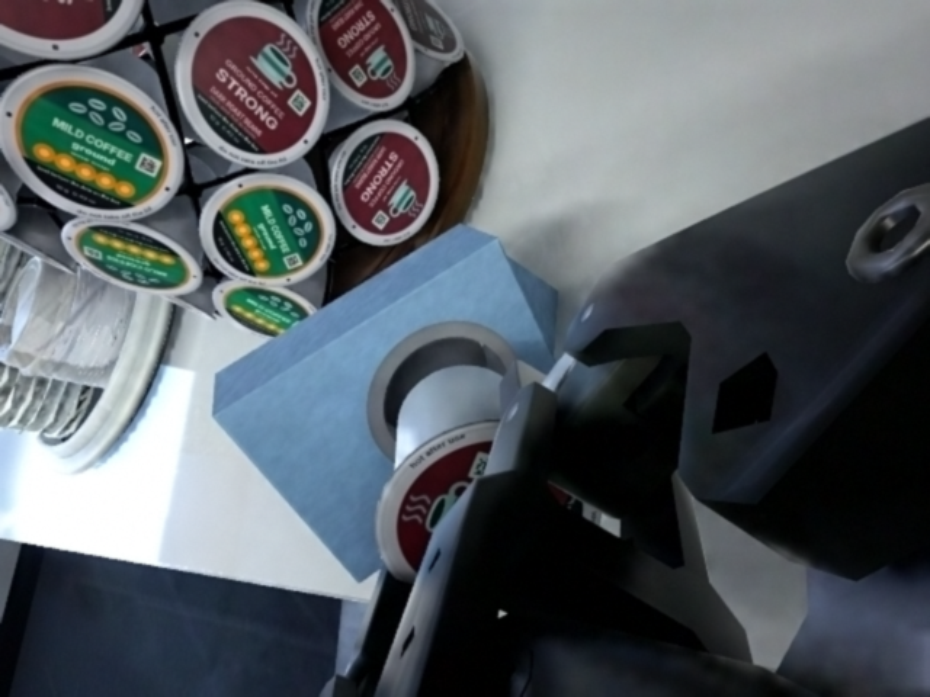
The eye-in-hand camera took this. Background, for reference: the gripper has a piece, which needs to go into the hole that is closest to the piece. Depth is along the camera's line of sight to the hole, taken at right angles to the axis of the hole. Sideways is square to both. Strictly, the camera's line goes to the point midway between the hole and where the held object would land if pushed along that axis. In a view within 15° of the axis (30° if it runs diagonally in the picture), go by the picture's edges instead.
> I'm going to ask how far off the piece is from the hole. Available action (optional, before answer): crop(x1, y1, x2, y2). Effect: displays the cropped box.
crop(360, 280, 630, 550)
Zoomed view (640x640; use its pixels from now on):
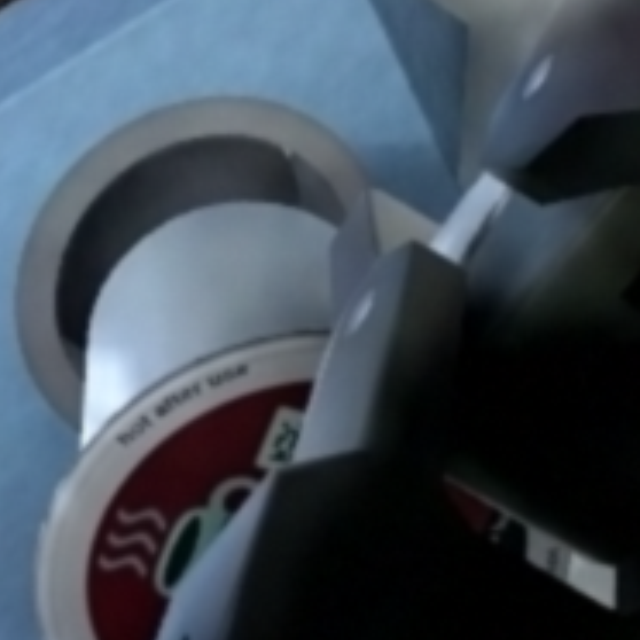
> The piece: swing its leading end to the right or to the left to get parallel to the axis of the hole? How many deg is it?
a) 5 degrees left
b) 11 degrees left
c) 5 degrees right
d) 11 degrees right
b
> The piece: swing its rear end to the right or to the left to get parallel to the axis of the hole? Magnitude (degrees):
Right, 11 degrees
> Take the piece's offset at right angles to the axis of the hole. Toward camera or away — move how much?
3.1 mm toward the camera.
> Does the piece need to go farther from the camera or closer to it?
Closer to the camera, by 3.1 mm.
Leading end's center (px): (238, 332)
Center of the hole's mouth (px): (210, 286)
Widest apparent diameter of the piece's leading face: 295 px
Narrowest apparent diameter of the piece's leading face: 257 px
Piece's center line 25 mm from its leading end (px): (273, 452)
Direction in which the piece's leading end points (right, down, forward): [-0.15, -0.38, 0.91]
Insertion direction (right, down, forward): [-0.36, -0.32, 0.88]
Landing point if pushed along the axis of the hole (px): (218, 308)
